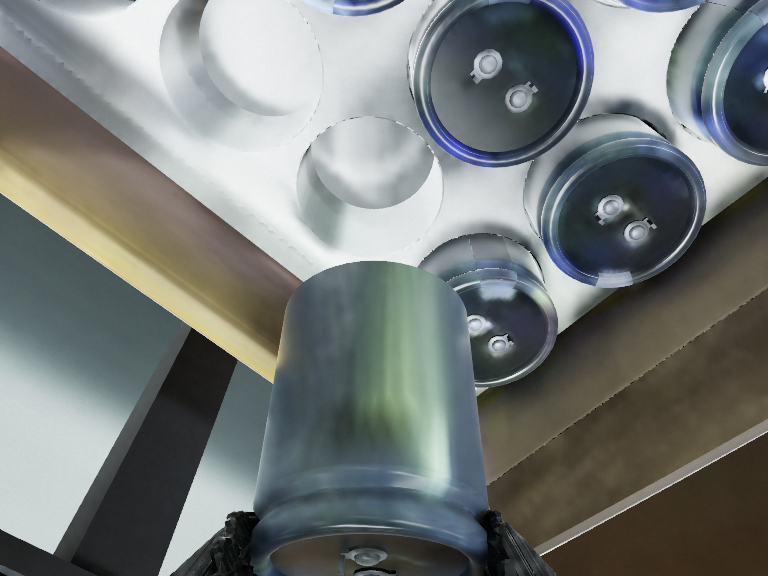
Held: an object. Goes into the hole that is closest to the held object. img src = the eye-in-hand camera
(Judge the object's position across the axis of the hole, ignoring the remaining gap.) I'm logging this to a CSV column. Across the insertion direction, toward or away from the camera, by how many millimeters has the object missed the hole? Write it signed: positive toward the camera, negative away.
-11.0
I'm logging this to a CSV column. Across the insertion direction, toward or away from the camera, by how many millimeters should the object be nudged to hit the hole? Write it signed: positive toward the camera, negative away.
11.0
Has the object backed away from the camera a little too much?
Yes
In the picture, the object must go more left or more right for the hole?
More left
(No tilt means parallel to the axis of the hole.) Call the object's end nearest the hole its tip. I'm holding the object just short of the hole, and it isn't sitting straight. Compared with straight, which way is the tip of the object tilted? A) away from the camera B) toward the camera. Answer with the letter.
B
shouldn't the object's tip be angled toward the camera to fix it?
no
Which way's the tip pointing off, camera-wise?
Toward the camera.
